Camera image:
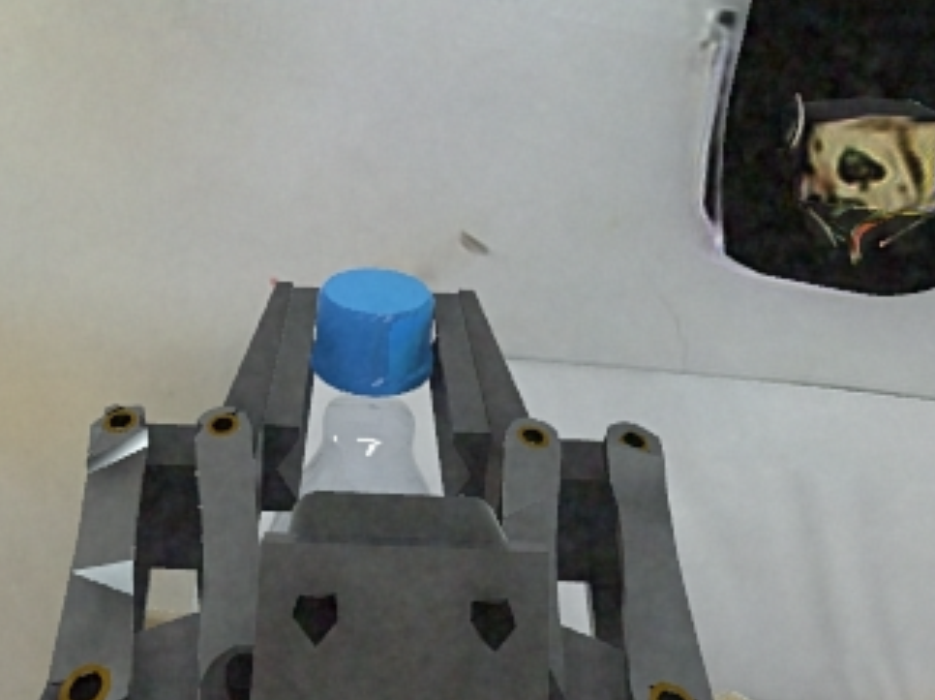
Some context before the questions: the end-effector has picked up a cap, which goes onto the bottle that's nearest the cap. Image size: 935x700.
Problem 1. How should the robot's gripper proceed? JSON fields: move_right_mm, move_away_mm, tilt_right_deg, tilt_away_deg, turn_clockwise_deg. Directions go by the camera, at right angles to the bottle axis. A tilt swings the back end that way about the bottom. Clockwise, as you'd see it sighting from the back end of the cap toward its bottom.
{"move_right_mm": 0.4, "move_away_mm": 3.0, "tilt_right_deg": 1, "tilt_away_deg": -7, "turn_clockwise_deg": 0}

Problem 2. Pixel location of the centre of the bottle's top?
x=369, y=419

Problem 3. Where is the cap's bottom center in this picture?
x=372, y=362

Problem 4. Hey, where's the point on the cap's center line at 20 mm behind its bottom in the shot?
x=376, y=292

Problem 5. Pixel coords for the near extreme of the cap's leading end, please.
x=369, y=397

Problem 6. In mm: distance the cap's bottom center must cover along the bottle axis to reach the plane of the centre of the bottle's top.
20.9 mm

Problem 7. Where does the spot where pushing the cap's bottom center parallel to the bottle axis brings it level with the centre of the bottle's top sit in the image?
x=367, y=426

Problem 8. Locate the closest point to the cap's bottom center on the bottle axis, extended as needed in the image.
x=374, y=355

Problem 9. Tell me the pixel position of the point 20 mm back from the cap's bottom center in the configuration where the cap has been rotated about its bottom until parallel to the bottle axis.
x=377, y=296
